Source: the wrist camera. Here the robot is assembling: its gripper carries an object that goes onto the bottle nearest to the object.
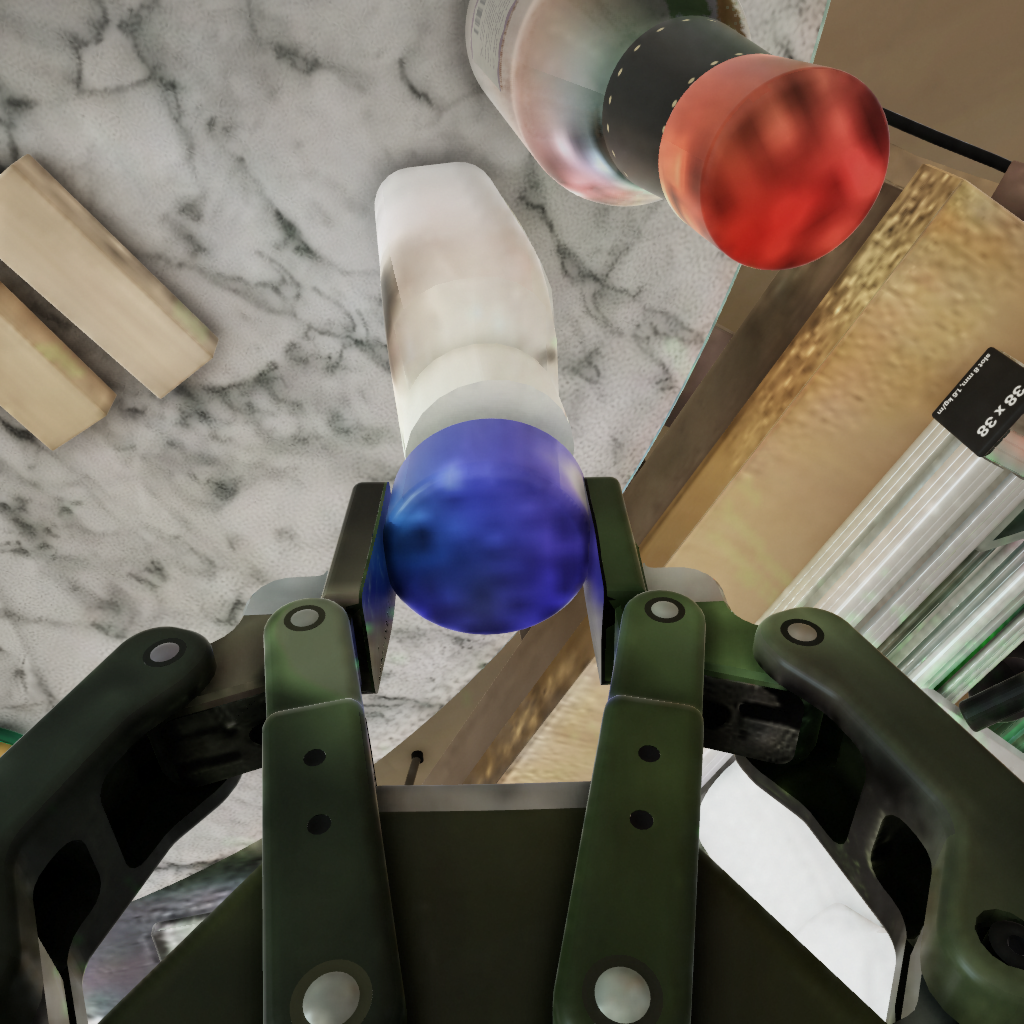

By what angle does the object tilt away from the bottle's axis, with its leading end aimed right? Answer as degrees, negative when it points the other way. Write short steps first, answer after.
Leading end at (489, 505)
10 mm back along its center line: (489, 536)
If it were straight, that would be at (496, 535)
The difference has a component of 7.1 px left
At about 5.35 px/mm, that's 7.1 / 5.35 = 1.3 mm
Its tail end leans asin(1.3 / 10) = 7° that way, so its leading end points right
Answer: 7
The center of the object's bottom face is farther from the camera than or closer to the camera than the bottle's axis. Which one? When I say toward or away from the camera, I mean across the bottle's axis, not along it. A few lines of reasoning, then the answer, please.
Leading end at (489, 505), bottle at (489, 458)
Gap along the axis ≈ 12.3 mm
Pushed straight on, it lands at (481, 472)
Its miss has a component of 10.9 px farther from the camera
Scale that way ≈ 4.06 px/mm
Offset = 10.9 / 4.06 = 2.7 mm
Answer: Farther
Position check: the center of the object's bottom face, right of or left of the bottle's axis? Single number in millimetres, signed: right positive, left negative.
-2.2
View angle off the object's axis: 35°
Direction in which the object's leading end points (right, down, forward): [-0.02, -0.59, 0.81]
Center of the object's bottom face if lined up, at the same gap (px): (498, 491)
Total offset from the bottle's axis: 3.5 mm
